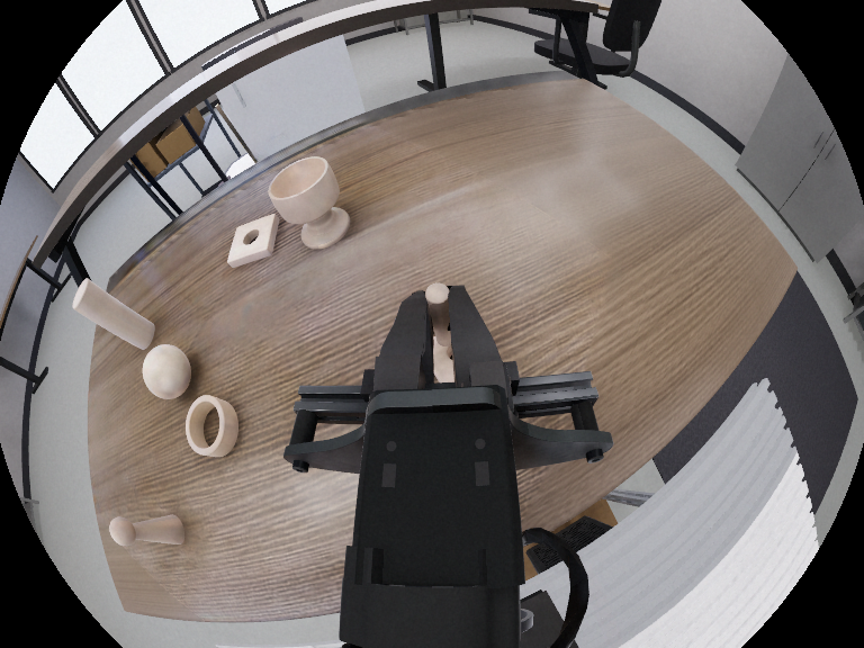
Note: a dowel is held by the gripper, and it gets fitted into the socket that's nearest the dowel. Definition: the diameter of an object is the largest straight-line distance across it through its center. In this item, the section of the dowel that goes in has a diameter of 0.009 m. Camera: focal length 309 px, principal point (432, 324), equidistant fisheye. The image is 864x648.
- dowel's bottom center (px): (445, 338)
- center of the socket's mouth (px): (456, 351)
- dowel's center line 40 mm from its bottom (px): (438, 303)
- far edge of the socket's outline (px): (455, 342)
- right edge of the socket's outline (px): (466, 350)
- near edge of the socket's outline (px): (458, 360)
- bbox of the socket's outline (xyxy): [447, 342, 466, 360]
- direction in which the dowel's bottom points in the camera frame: [0.10, 0.39, 0.92]
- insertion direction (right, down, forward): [0.11, 0.42, 0.90]
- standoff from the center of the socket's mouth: 4 mm
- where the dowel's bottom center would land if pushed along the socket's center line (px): (445, 341)
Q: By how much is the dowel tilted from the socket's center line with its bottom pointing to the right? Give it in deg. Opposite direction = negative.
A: 0
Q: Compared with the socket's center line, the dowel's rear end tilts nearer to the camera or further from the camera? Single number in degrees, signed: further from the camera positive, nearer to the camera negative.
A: -2
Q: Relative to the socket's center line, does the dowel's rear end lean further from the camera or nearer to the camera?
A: nearer
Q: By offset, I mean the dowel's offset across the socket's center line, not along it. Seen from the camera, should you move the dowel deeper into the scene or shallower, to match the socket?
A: Shallower
